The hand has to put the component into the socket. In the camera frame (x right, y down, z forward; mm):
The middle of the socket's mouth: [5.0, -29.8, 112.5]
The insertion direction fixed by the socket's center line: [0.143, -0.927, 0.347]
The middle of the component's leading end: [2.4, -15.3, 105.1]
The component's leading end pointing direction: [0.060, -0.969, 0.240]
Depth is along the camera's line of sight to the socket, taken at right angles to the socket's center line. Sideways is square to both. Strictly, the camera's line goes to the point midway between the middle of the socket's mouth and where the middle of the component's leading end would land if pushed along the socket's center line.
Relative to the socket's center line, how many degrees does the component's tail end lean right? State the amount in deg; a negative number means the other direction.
5
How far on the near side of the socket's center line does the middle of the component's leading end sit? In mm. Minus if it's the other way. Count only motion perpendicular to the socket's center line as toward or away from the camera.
2
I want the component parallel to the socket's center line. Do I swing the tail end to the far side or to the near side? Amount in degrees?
near side, 6 deg
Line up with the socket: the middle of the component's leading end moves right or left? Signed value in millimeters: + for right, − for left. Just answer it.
0
